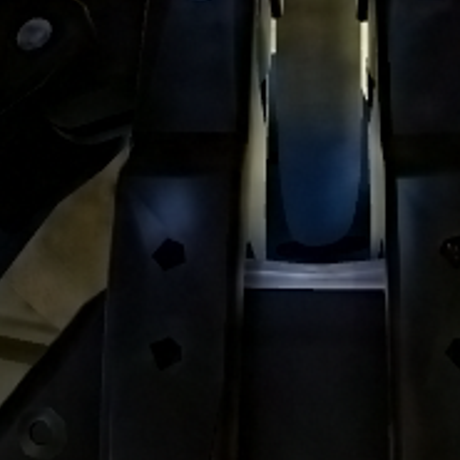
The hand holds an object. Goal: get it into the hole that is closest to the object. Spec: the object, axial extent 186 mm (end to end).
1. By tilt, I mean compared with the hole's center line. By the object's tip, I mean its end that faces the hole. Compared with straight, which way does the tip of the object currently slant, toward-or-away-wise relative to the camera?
Away from the camera

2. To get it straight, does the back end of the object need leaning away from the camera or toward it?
Away from the camera
